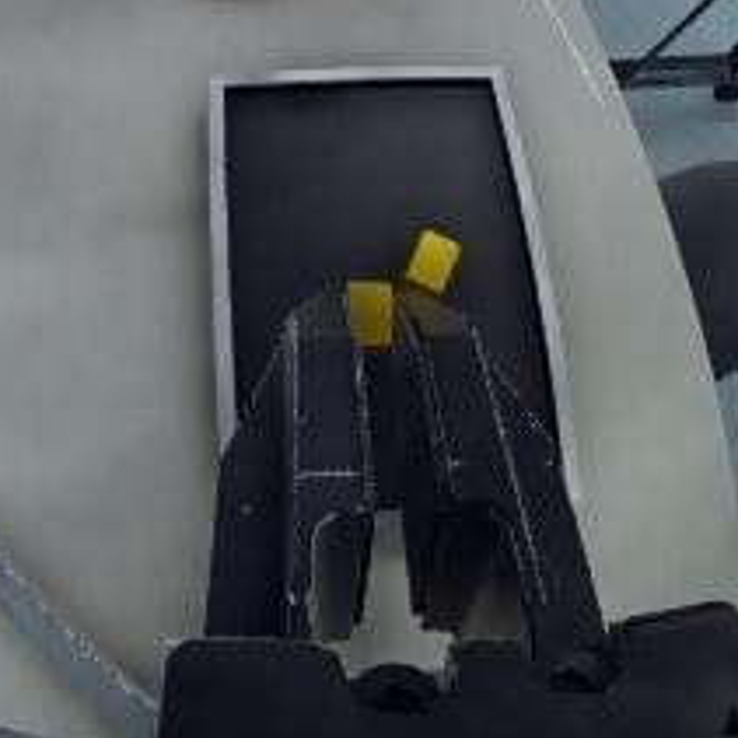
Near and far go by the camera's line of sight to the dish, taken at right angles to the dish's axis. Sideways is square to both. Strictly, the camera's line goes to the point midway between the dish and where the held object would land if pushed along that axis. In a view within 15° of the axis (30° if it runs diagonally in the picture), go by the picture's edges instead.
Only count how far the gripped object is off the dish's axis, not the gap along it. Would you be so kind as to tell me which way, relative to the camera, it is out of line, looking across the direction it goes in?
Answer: Toward the camera
